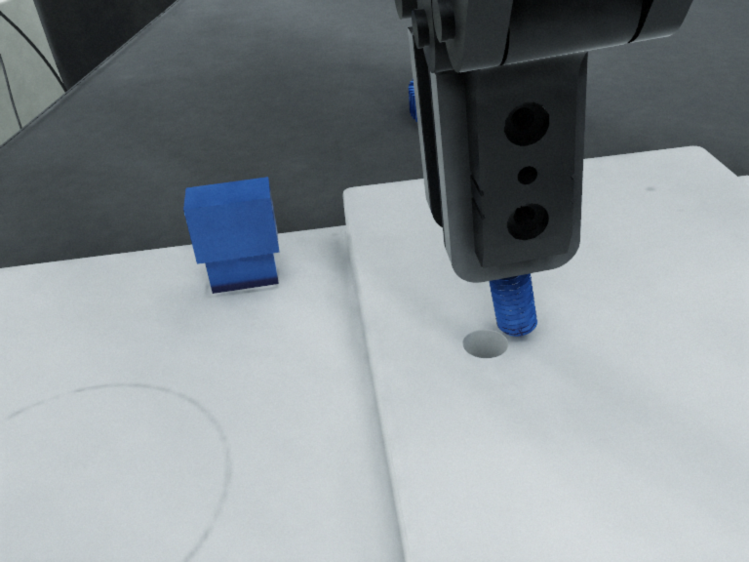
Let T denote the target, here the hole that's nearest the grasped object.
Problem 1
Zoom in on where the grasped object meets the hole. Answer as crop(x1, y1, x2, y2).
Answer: crop(460, 230, 630, 400)
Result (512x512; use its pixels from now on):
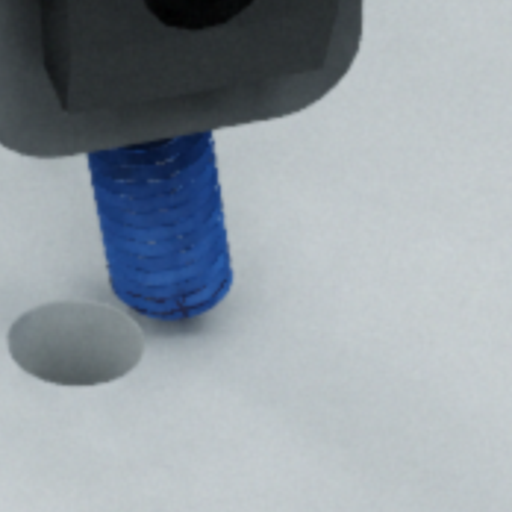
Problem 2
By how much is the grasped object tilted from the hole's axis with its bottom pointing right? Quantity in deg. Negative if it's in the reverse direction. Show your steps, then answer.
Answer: Bottom at (171, 281)
10 mm back along its center line: (152, 170)
If it were straight, that would be at (177, 159)
The difference has a component of 25.3 px left
At about 15.69 px/mm, that's 25.3 / 15.69 = 1.6 mm
Its rear end leans asin(1.6 / 10) = 9° that way, so its bottom points right
Answer: +9
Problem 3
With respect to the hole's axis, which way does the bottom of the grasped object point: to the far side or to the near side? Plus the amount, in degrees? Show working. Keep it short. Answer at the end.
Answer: If it were straight, the grasped object would be seen about 52° from end-on
It's seen about 46° from end-on
Its rear end leans 52 - 46 = 6° to the near side, so its bottom points to the far side
Answer: Far side, 6°
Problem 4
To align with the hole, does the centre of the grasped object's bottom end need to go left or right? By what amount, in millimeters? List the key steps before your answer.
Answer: Bottom at (171, 281), hole at (75, 340)
Gap along the axis ≈ 1.7 mm
Pushed straight in, it lands at (170, 300)
Its miss has a component of 94.0 px right
Scale that way ≈ 15.07 px/mm
Offset = 94.0 / 15.07 = 6.2 mm
Answer: Left, 6.2 mm
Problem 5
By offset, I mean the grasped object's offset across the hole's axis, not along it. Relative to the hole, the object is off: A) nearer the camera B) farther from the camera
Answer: B
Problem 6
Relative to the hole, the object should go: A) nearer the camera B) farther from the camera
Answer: A
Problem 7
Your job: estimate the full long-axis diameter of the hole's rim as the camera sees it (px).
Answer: 134 px
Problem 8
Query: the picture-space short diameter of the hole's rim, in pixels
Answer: 85 px
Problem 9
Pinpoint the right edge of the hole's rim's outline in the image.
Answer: (143, 343)
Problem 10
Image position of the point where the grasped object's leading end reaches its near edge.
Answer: (172, 324)
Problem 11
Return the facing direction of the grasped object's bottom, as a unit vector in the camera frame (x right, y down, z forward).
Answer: [0.25, 0.75, 0.61]
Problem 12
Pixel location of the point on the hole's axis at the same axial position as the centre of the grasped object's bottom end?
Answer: (75, 320)
